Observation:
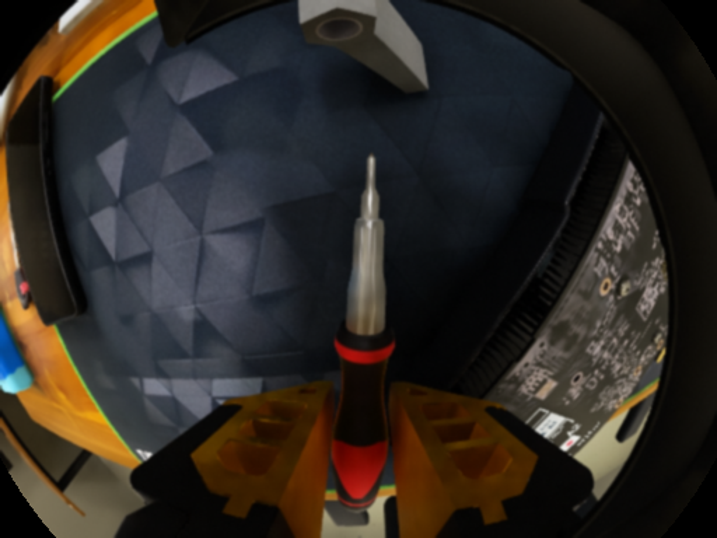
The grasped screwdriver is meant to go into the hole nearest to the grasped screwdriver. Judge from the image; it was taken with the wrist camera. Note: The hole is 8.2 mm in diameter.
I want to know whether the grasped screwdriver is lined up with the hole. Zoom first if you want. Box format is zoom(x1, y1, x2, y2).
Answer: zoom(150, 0, 540, 390)
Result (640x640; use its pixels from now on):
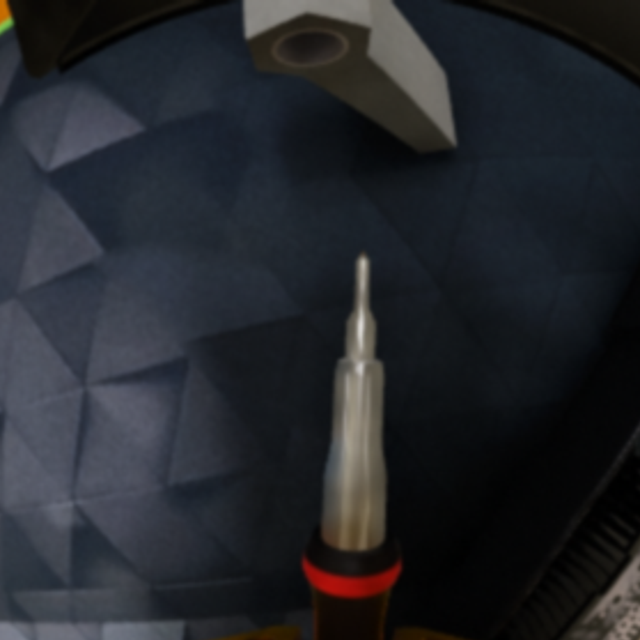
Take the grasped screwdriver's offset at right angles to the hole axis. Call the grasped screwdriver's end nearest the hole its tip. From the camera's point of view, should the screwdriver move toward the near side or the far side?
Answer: Toward the near side.
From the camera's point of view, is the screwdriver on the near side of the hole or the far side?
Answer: The far side.
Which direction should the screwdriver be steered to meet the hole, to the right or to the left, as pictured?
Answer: It should be steered to the left.
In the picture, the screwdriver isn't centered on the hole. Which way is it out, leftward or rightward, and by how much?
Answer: Rightward, 4.1 mm
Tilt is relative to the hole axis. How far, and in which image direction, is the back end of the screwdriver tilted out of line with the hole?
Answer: 7° to the left
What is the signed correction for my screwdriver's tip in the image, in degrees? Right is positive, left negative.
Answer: -7°
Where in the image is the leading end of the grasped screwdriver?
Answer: (363, 251)
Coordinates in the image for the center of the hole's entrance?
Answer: (310, 48)
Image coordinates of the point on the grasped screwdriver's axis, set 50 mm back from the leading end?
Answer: (350, 579)
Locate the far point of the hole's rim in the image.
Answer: (313, 64)
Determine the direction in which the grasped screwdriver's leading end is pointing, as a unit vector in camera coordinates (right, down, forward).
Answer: [0.03, -0.96, -0.27]
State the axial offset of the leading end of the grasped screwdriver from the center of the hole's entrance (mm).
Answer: 25.9 mm
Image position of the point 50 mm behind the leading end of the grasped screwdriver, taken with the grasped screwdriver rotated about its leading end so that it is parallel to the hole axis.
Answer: (386, 575)
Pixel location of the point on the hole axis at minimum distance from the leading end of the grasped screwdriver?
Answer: (328, 242)
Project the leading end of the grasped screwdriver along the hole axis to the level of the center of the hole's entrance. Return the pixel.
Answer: (346, 84)
